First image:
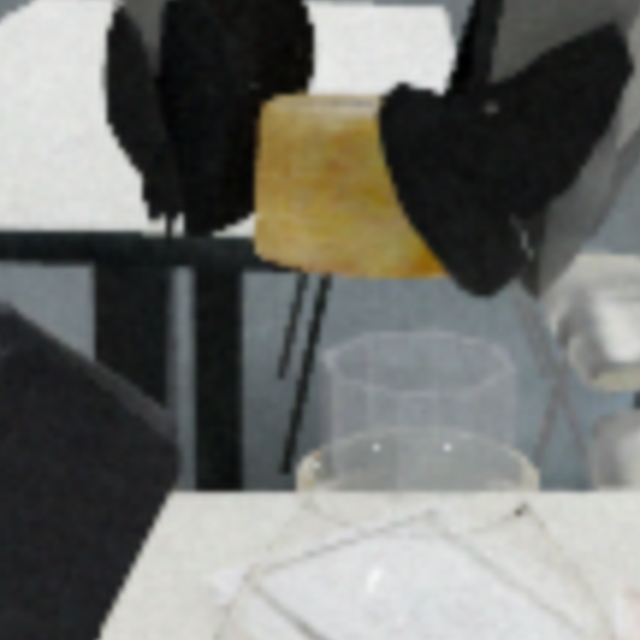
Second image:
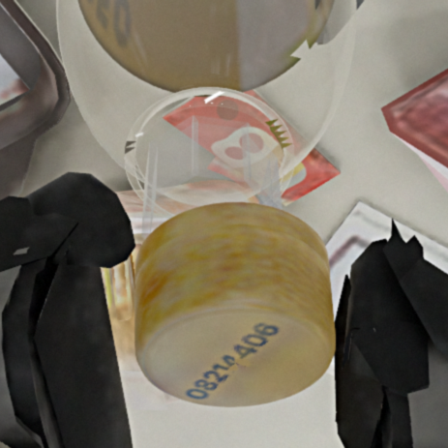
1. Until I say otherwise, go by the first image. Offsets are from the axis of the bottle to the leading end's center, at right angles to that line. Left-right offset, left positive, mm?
4.8 mm
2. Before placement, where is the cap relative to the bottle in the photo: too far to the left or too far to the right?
It's too far to the left.
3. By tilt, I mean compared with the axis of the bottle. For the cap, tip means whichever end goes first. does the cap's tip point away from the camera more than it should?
no
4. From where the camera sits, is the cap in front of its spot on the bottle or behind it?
in front
